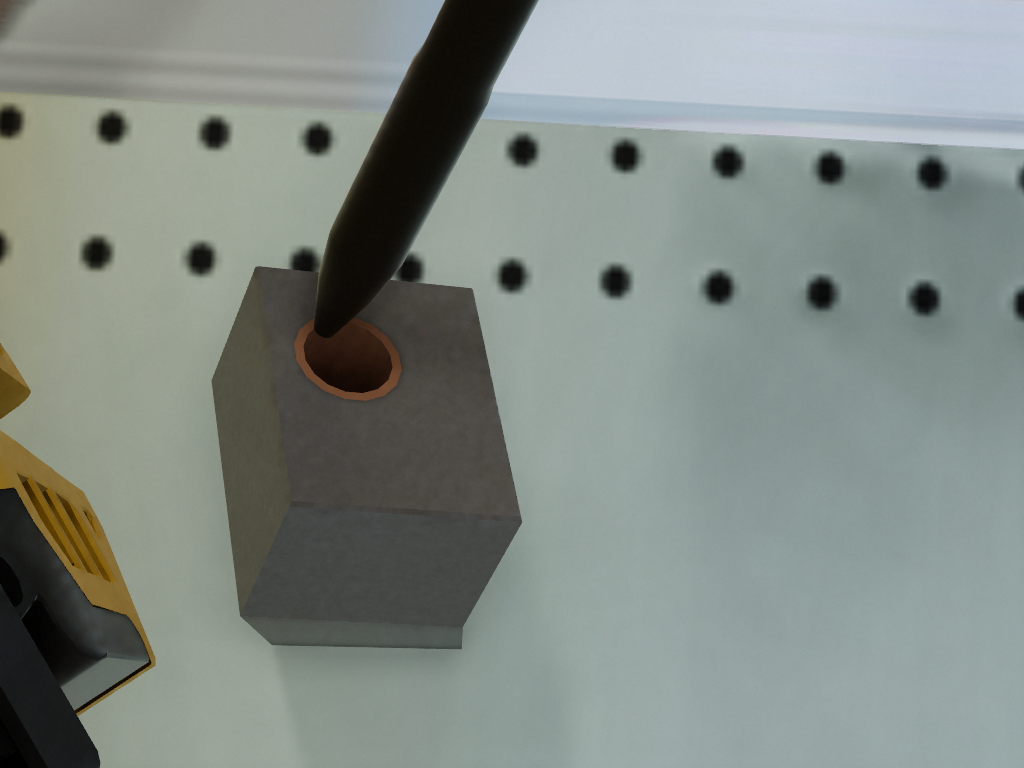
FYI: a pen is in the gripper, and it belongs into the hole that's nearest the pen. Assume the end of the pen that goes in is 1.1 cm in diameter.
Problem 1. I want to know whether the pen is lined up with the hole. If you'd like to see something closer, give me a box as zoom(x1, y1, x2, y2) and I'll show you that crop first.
zoom(170, 160, 470, 460)
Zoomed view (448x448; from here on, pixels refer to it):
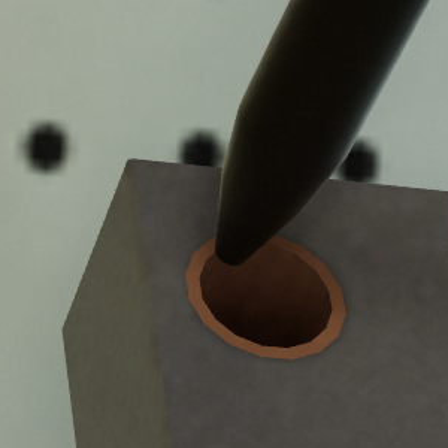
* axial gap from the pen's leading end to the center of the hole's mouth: 1 mm
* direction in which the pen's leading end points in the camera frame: [-0.38, 0.65, 0.66]
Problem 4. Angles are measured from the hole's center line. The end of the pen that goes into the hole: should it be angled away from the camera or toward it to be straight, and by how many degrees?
Away from the camera, 3°
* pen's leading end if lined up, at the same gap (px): [269, 286]
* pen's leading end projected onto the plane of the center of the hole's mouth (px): [226, 261]
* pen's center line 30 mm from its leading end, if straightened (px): [322, 39]
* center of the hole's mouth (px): [266, 294]
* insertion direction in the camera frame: [-0.33, 0.63, 0.70]
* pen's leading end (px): [230, 253]
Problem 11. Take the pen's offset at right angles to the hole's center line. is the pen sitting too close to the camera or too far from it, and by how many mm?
too far from the camera, 2 mm
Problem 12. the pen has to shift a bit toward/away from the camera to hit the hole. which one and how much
toward, 2 mm
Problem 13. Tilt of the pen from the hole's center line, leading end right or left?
left
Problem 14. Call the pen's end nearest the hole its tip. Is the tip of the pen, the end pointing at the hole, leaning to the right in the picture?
No
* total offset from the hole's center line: 5 mm
